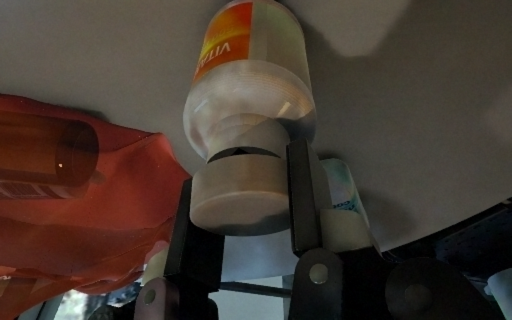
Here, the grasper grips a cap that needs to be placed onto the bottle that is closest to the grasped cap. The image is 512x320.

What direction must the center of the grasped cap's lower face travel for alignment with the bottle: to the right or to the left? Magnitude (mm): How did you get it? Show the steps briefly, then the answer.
Leading end at [248, 184], bottle at [247, 174]
Gap along the axis ≈ 4.5 mm
Pushed straight on, it lands at [248, 174]
Its miss has a component of 1.3 px to the right
Scale that way ≈ 2.71 px/mm
Offset = 1.3 / 2.71 = 0.5 mm
So: left, 0.5 mm

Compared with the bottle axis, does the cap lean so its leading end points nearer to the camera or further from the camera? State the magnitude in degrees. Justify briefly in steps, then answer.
Leading end at [248, 184]
10 mm back along its center line: [249, 210]
If it were straight, that would be at [246, 209]
The difference has a component of 1.7 px further from the camera
At about 1.47 px/mm, that's 1.7 / 1.47 = 1.2 mm
Its tail end leans asin(1.2 / 10) = 7° that way, so its leading end points nearer to the camera
So: nearer, 7°

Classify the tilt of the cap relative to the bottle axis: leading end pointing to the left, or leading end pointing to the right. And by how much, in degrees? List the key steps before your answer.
Leading end at [248, 184]
10 mm back along its center line: [249, 210]
If it were straight, that would be at [246, 209]
The difference has a component of 2.5 px to the right
At about 2.96 px/mm, that's 2.5 / 2.96 = 0.8 mm
Its tail end leans asin(0.8 / 10) = 5° that way, so its leading end points to the left
So: left, 5°

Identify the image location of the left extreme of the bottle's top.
[204, 172]

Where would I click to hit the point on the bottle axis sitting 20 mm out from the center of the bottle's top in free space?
[244, 224]

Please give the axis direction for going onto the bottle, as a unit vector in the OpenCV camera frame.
[0.03, -0.77, 0.63]

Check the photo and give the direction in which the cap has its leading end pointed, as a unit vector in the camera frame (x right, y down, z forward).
[-0.05, -0.84, 0.54]

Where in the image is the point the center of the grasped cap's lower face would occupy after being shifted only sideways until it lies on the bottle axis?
[246, 184]

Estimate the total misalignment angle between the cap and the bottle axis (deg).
8°
